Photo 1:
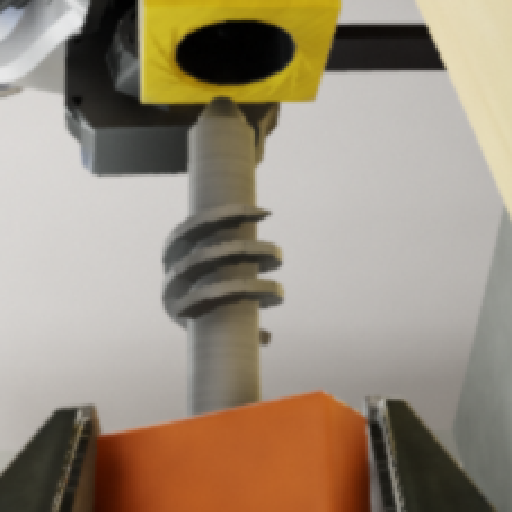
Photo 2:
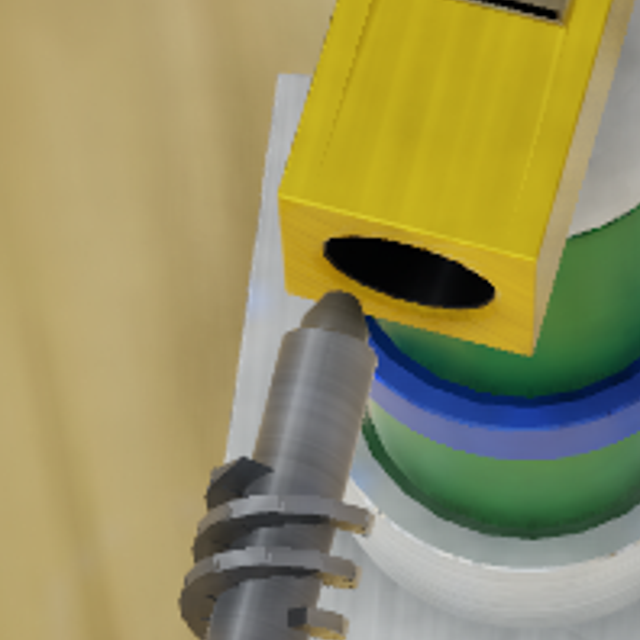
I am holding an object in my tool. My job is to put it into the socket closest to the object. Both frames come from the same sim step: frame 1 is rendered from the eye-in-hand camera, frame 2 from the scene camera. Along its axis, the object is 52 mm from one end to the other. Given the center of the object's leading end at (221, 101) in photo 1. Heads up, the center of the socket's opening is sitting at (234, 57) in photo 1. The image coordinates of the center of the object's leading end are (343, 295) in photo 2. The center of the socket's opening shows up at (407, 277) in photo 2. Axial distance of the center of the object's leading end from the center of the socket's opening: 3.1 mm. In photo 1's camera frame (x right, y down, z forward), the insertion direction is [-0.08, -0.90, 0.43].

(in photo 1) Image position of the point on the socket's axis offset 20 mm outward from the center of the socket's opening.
(250, 229)

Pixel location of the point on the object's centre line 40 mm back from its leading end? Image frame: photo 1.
(224, 464)

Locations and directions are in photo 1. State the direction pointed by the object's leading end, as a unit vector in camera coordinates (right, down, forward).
[-0.01, -0.87, 0.49]

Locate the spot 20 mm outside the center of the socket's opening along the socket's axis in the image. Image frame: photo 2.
(329, 532)

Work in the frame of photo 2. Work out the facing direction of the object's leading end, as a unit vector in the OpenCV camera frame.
[0.22, -0.90, 0.37]

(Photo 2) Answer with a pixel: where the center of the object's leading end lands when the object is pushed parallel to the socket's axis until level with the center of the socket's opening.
(355, 257)

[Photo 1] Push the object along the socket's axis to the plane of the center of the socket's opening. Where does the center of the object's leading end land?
(219, 76)

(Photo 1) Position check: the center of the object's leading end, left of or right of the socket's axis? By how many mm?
left, 1.8 mm

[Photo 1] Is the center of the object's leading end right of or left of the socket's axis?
left

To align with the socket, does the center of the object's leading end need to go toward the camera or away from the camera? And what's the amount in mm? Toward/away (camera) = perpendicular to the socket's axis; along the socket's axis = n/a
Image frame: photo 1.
toward, 3.7 mm

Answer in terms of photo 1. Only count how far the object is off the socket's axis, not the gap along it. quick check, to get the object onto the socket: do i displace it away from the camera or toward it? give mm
toward the camera, 3.7 mm

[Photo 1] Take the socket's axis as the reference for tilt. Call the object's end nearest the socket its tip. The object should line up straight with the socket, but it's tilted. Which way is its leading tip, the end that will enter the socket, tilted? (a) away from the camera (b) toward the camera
a

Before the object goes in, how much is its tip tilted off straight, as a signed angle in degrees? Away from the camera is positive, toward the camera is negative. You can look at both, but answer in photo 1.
+3.9°

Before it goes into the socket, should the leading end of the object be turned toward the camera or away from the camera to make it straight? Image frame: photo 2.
toward
